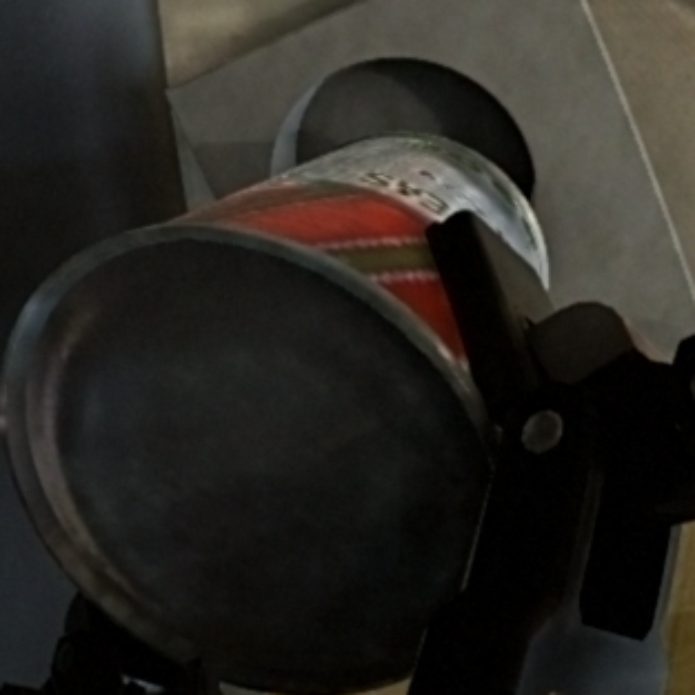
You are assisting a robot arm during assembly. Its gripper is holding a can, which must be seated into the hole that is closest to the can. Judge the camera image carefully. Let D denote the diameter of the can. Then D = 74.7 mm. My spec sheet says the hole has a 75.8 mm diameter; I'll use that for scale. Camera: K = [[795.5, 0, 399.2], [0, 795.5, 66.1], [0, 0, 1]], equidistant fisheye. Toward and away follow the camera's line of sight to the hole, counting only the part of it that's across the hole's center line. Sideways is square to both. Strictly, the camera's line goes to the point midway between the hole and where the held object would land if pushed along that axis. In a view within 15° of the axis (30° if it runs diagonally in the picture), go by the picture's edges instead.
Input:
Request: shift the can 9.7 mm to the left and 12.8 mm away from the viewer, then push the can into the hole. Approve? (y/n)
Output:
No. That move goes the wrong way. Tilt the can's tail end 6.1° to the right and 6.9° away from the viewer, pivoting on its leading end. Move the can 9.7 mm to the left and 12.8 mm toward the viewer. Then guide it straight in.
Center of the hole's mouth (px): [400, 191]
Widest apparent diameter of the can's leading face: 283 px
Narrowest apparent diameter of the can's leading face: 265 px
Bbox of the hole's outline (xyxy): [270, 57, 535, 310]
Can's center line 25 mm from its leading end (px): [381, 302]
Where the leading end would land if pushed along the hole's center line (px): [415, 242]
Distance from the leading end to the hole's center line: 16.0 mm
